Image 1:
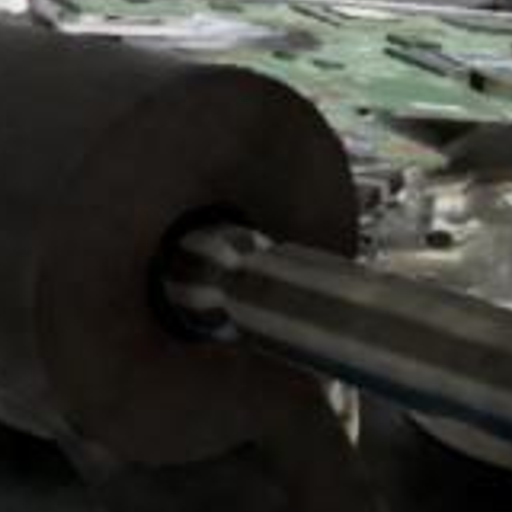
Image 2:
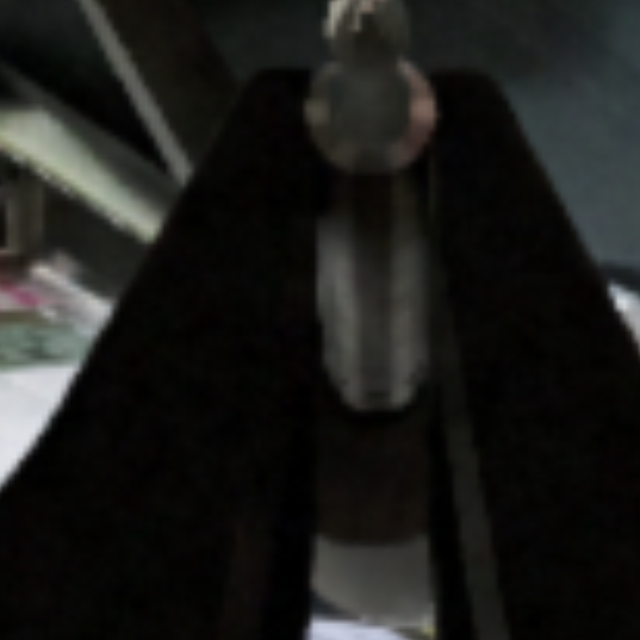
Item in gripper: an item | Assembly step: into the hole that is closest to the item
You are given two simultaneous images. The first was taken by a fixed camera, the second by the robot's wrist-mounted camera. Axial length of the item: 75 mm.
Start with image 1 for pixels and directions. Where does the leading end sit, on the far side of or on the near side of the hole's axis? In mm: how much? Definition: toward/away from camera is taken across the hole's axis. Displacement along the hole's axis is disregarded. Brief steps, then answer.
Image 1: leading end at (202, 273), hole at (206, 274)
Image 2: leading end at (376, 366), hole at (368, 364)
Let g be the gap along the axis, d the offset away from image 1's camera, and s the offset downward in image 1
s ≈ 0.1 mm
In image 1 it looks -0.3 mm out along the axis: 0.65 g + 0.76 d = -0.3
In image 2 it looks 0.5 mm across the axis (right is positive): -0.72 d + 0.7 s = 0.5
Solving: g = 0.2 mm, d = -0.6 mm
Answer: 0.6 mm to the near side
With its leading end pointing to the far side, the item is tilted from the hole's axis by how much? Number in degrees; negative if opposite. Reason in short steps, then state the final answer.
Leading end at (202, 273)
20 mm back along its center line: (380, 332)
If it were straight, that would be at (397, 348)
The difference has a component of 21.1 px to the near side
At about 11.15 px/mm, that's 21.1 / 11.15 = 1.9 mm
Its back end leans asin(1.9 / 20) = 5° that way, so its leading end points to the far side
Answer: 5
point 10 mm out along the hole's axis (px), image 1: (295, 308)
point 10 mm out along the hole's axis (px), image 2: (358, 329)
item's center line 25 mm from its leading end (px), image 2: (374, 293)
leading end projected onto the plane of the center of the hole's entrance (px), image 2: (377, 368)
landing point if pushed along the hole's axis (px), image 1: (198, 272)
